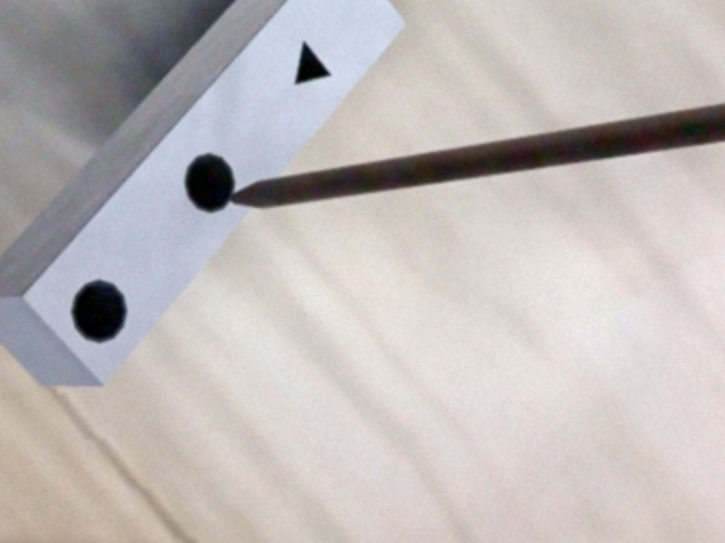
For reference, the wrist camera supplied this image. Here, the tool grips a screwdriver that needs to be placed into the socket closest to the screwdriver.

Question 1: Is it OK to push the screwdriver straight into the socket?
No. Tilt the screwdriver's rear end 3 deg closer to the camera, pivoting on its leading end. Move the screwdriver 3.4 mm up in the image. Then guide it straight in.

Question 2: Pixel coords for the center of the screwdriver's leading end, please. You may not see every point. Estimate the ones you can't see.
(231, 199)

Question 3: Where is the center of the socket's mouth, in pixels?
(210, 183)

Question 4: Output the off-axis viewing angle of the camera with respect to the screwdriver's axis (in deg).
36

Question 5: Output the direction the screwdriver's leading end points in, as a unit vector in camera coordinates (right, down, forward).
[-0.63, 0.12, 0.77]

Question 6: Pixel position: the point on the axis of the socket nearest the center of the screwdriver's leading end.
(229, 180)

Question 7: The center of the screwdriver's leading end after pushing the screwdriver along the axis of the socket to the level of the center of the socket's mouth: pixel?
(212, 201)

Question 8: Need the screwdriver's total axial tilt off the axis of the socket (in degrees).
3
